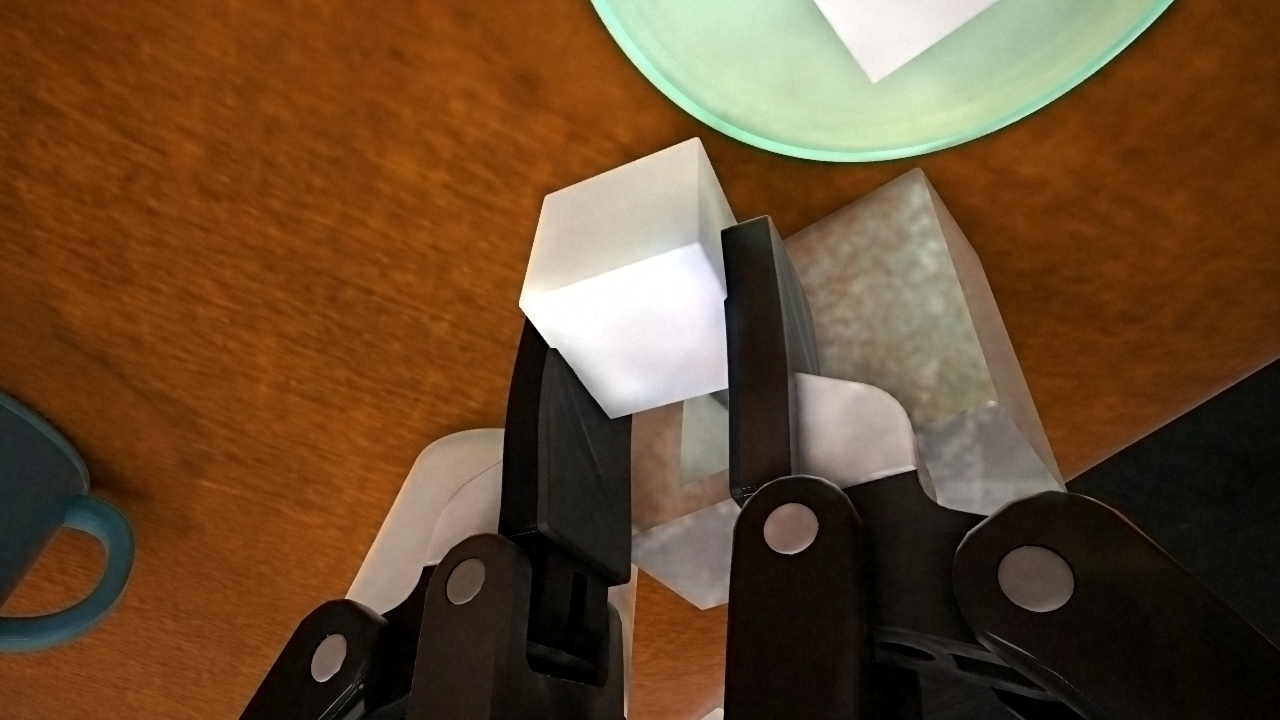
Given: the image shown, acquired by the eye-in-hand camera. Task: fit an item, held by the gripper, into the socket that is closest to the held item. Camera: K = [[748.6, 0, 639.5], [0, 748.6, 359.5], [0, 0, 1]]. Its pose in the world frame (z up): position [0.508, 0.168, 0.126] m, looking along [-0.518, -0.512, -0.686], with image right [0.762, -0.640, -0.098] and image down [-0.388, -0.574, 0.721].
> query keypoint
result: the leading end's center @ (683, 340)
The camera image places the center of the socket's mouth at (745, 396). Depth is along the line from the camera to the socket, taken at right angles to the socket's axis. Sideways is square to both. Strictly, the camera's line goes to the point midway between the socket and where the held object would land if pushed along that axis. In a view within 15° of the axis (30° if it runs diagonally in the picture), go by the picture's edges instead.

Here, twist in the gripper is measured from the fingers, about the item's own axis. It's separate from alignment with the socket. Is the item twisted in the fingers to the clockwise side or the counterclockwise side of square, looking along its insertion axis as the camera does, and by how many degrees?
the counterclockwise side, 2.4 degrees
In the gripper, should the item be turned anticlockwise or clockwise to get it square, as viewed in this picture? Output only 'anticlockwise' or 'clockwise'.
clockwise
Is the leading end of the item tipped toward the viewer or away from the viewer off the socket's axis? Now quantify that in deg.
8.8° away
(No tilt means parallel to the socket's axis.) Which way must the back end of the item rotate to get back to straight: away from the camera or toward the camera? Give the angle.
Away from the camera, 8.8°
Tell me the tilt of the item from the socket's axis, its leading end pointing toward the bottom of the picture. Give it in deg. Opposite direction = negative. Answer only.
+12.3
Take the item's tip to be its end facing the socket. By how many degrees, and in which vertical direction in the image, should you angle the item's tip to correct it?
12.3° up
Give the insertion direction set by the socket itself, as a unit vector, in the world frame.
[0.00, -1.00, 0.00]
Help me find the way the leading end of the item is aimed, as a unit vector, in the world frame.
[-0.26, -0.97, -0.01]
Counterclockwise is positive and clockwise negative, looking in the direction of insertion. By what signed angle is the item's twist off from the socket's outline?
+1.7°
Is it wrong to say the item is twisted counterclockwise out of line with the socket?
No
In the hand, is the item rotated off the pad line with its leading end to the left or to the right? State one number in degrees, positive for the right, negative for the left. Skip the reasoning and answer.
-0.5
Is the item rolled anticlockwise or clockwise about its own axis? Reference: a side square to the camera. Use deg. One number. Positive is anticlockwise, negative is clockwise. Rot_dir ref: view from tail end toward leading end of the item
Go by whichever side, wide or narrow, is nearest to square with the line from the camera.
-20.7
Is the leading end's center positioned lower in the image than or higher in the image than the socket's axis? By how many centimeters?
0.0 cm
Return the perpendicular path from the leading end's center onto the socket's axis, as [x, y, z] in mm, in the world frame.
[0.2, 0.0, -0.2]
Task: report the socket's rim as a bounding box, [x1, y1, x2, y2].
[678, 309, 822, 487]
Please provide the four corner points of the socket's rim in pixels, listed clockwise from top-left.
(685, 371), (808, 309), (822, 430), (678, 487)
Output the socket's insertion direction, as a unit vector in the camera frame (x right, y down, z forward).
[0.64, 0.57, 0.51]
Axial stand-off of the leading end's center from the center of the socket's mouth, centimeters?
1.6 cm
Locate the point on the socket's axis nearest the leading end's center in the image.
(684, 339)
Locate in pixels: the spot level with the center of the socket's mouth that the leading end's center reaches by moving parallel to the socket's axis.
(743, 398)
